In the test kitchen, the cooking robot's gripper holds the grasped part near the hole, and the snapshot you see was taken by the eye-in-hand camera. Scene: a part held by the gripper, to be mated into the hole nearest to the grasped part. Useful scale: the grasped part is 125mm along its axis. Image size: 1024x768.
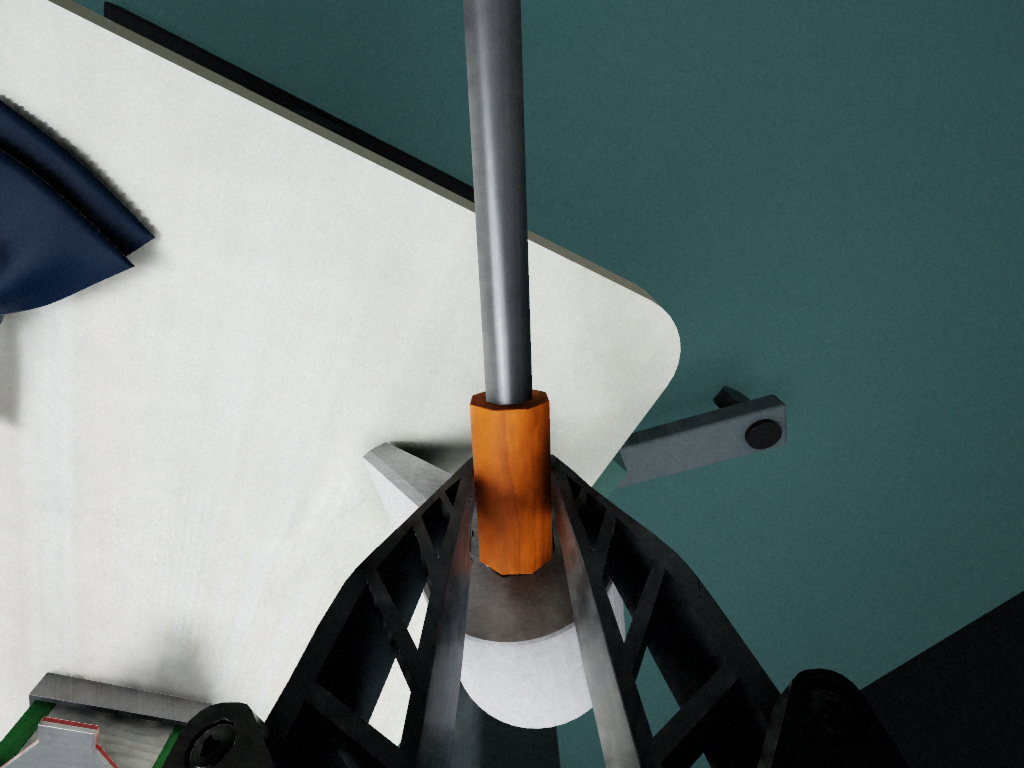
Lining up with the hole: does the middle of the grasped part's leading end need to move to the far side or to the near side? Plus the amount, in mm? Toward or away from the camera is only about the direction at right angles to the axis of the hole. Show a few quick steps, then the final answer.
Leading end at (516, 551), hole at (516, 542)
Gap along the axis ≈ 4.6 mm
Pushed straight in, it lands at (519, 563)
Its miss has a component of 21.1 px to the near side
Scale that way ≈ 3.25 px/mm
Offset = 21.1 / 3.25 = 6.5 mm
Answer: far side, 6.5 mm

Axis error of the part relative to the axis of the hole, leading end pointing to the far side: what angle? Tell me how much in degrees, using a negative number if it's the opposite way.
-14

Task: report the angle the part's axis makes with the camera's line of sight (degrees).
54 deg

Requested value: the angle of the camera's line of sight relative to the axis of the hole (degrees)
41 deg

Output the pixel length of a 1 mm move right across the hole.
3.8

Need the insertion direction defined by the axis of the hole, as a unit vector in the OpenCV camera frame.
[0.17, 0.85, 0.49]

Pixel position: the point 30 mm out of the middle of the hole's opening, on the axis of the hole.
(495, 453)

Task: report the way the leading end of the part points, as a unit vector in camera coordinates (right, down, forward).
[0.04, 0.97, 0.25]

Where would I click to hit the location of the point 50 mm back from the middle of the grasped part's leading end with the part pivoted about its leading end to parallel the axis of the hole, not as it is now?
(472, 372)
